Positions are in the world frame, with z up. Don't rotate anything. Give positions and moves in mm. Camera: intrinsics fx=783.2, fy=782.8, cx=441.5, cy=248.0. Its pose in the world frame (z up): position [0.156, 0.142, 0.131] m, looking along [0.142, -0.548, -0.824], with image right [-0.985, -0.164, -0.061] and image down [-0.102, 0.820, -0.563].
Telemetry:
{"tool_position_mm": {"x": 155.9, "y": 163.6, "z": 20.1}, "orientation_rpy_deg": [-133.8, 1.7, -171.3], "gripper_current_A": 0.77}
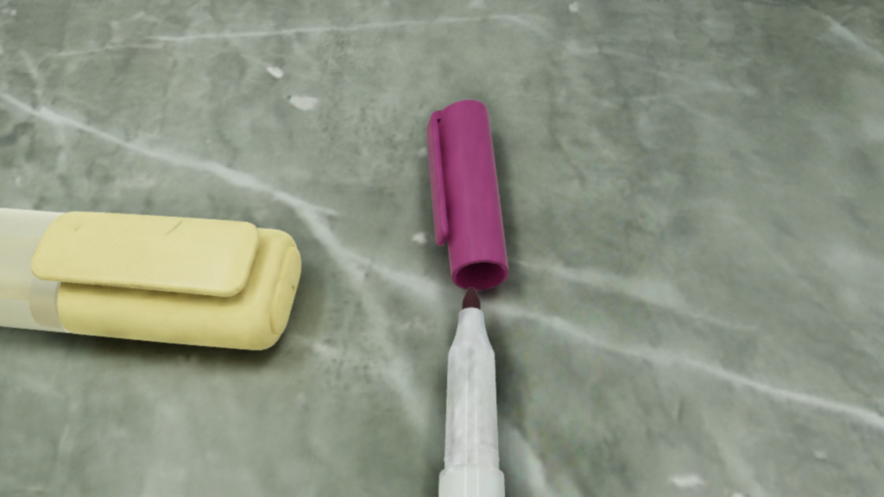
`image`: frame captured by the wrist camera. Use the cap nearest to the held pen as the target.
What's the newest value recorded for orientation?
[-133.8, 1.7, -171.3]

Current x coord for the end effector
155.9

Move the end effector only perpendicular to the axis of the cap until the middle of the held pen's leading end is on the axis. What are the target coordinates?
{"x": 154.0, "y": 163.1, "z": 16.7}
